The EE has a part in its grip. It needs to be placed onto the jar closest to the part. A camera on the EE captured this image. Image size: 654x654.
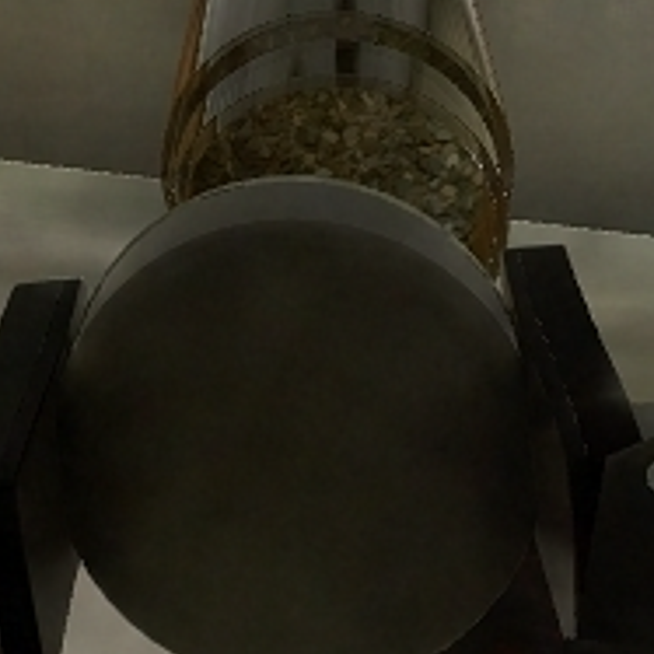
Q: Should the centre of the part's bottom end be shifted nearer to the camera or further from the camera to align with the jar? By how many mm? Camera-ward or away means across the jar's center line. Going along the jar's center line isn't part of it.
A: Nearer, 3.4 mm
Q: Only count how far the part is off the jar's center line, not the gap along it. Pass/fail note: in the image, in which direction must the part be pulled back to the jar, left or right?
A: Right
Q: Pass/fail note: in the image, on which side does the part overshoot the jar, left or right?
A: Left
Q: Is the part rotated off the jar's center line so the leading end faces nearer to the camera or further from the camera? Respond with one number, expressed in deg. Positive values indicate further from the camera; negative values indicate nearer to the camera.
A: 13.0
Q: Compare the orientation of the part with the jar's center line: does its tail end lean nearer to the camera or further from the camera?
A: Nearer
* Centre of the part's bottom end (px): (297, 396)
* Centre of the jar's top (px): (336, 229)
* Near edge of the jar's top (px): (338, 73)
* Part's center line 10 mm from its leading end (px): (295, 444)
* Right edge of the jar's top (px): (510, 233)
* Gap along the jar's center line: 25.2 mm
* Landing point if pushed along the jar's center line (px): (301, 253)
